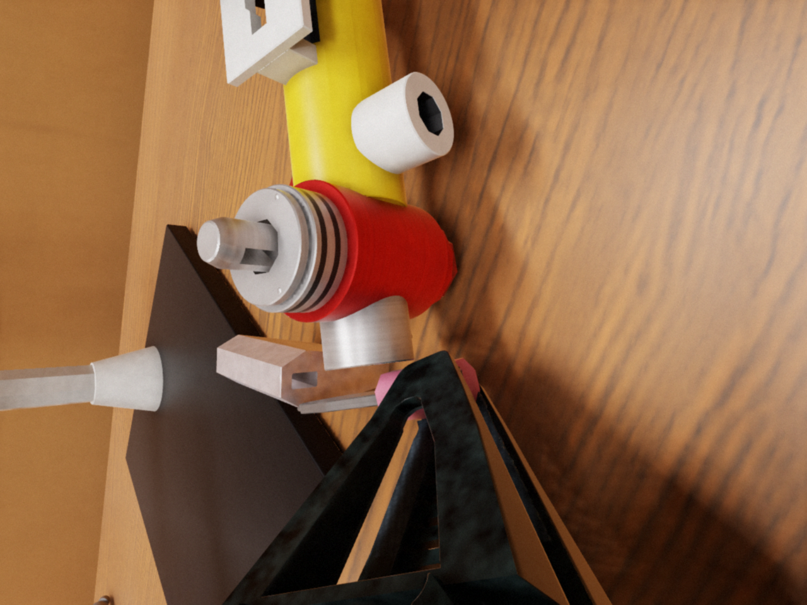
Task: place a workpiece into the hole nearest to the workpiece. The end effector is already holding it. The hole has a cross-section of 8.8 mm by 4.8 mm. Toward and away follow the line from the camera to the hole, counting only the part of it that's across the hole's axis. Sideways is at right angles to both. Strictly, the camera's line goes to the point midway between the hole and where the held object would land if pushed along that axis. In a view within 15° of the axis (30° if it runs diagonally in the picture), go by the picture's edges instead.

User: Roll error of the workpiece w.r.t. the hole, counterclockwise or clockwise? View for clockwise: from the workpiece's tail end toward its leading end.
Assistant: Counterclockwise

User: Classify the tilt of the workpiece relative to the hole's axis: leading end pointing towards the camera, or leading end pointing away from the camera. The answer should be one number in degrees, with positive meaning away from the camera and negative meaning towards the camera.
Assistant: -2

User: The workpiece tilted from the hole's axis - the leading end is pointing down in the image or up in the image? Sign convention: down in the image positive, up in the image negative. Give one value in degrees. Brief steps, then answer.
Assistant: Leading end at (298,408)
30 mm back along its center line: (368,399)
If it were straight, that would be at (356,432)
The difference has a component of 35.9 px up in the image
At about 3.95 px/mm, that's 35.9 / 3.95 = 9.1 mm
Its tail end leans asin(9.1 / 30) = 18° that way, so its leading end points down in the image
Answer: 18

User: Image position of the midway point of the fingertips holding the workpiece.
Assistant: (438,374)

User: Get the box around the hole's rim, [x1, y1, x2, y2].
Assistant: [291, 371, 317, 389]

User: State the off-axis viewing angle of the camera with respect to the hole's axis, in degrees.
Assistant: 32

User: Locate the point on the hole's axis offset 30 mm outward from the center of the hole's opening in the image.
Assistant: (363,399)

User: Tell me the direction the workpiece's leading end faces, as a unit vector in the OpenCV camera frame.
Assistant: [-0.75, 0.22, 0.63]

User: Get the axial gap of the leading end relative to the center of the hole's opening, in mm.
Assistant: 0.2

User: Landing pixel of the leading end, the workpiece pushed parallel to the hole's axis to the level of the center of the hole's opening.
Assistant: (298,408)

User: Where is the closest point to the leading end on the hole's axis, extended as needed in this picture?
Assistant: (305,380)
